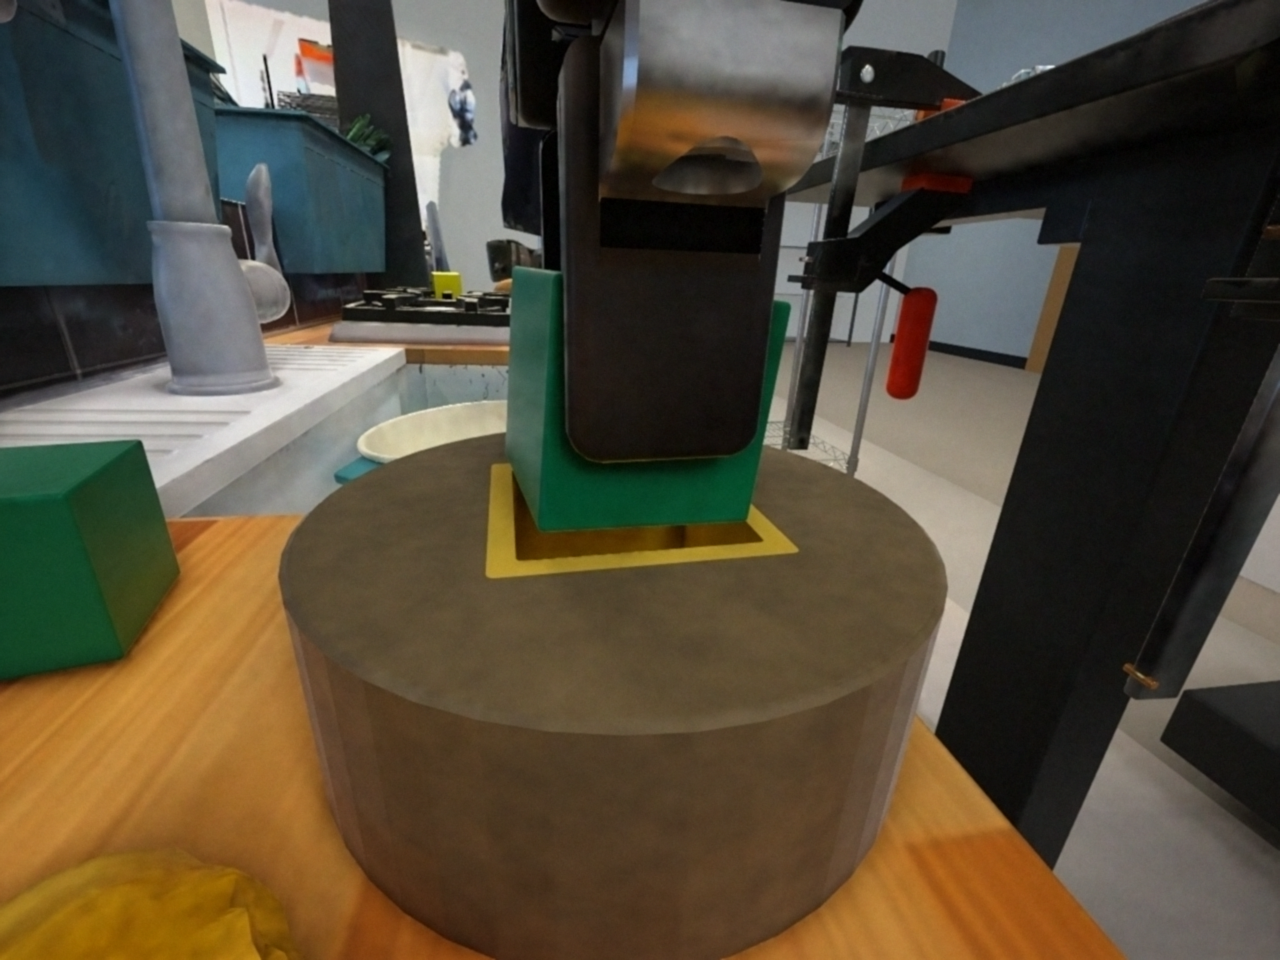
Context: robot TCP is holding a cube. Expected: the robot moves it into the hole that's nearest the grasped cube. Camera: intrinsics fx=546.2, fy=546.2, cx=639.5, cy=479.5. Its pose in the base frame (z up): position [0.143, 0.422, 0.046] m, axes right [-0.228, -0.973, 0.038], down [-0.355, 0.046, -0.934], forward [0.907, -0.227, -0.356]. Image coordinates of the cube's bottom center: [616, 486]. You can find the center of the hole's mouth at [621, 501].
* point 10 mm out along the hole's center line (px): [623, 436]

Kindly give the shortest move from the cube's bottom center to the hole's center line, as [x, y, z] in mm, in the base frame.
[-1.8, -0.6, 0.0]
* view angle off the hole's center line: 67°

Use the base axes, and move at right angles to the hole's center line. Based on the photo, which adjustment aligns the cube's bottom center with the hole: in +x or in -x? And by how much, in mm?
-x, 1.8 mm

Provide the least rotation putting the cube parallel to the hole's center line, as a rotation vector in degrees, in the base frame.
[-5, 0, 0]
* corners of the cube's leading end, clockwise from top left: [504, 454], [666, 454], [749, 523], [538, 534]
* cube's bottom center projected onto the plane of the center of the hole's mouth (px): [615, 496]

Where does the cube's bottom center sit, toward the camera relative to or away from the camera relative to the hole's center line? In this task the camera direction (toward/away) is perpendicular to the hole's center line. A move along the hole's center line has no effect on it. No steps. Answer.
away

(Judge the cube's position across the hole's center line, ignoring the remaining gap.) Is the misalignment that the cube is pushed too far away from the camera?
Yes
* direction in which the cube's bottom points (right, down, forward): [-0.12, 0.93, 0.34]
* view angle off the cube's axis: 69°

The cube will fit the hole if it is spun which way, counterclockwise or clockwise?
clockwise
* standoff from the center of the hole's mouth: 1.7 mm

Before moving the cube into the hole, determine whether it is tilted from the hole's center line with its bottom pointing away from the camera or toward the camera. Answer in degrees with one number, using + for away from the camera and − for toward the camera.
-1

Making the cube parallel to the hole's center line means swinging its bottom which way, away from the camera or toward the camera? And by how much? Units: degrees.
away, 1°

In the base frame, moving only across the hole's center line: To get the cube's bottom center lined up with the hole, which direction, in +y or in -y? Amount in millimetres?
-y, 0.6 mm

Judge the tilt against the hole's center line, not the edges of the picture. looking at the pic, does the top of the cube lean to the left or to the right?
right

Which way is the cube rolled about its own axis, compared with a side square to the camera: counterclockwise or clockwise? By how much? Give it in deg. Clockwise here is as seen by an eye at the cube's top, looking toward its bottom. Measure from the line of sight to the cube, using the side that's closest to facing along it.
counterclockwise, 21°
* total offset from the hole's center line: 1.9 mm
